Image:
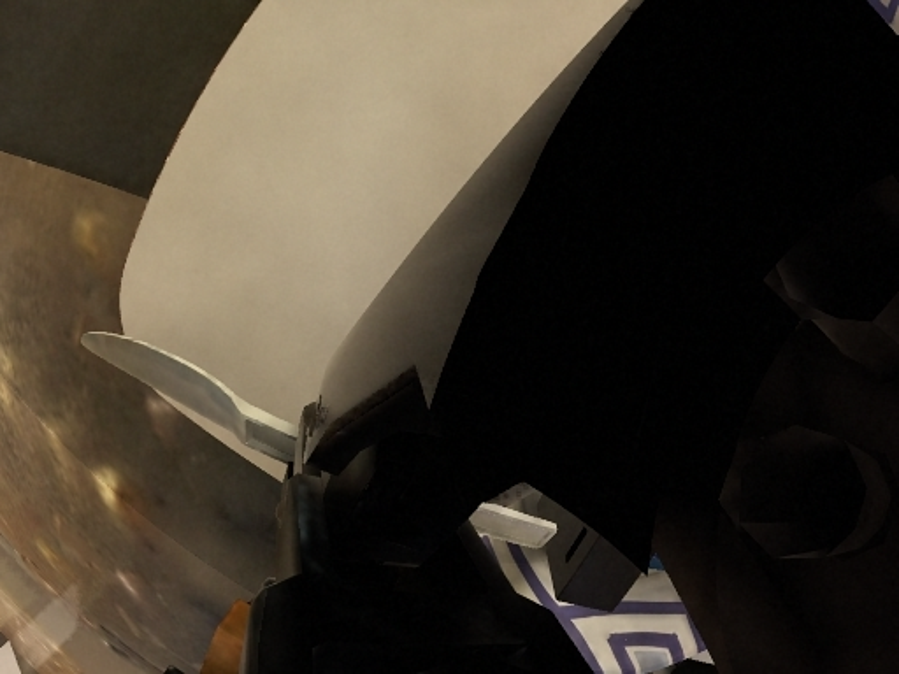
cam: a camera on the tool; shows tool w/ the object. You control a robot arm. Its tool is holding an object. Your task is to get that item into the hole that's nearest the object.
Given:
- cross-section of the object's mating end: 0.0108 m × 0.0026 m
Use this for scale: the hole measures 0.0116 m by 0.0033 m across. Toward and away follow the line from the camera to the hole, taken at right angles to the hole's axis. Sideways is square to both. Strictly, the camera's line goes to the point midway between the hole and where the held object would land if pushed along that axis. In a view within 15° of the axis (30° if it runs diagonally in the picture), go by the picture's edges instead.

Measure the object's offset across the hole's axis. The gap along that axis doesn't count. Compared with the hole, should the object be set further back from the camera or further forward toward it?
Further back

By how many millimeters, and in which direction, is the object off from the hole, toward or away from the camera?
7.2 mm toward the camera

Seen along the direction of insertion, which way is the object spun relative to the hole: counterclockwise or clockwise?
It's spun clockwise.

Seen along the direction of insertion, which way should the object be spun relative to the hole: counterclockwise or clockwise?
It should be spun counterclockwise.

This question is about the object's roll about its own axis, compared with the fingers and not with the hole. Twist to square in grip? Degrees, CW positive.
-27°

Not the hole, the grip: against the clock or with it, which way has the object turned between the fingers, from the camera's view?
with
